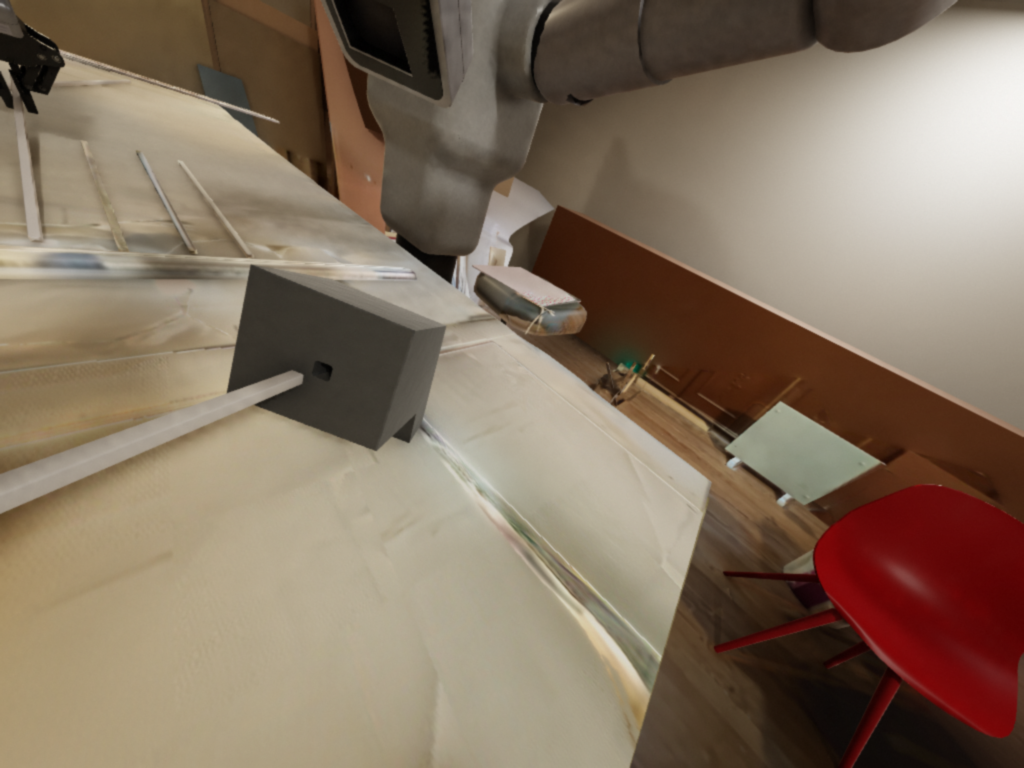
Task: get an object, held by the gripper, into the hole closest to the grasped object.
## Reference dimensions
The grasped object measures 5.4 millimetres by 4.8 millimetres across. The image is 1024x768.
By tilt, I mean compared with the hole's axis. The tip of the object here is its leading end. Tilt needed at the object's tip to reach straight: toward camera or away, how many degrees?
Away, 3°

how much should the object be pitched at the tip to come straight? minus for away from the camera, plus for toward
-3°

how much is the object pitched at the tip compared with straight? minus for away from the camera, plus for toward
+3°

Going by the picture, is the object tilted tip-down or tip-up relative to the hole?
tip-up

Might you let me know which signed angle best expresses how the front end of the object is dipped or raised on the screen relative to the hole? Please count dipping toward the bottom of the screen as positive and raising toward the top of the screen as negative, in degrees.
-4°

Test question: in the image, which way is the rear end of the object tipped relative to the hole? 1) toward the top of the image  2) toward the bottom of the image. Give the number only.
2

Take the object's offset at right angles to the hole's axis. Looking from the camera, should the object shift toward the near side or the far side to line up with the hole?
Near side
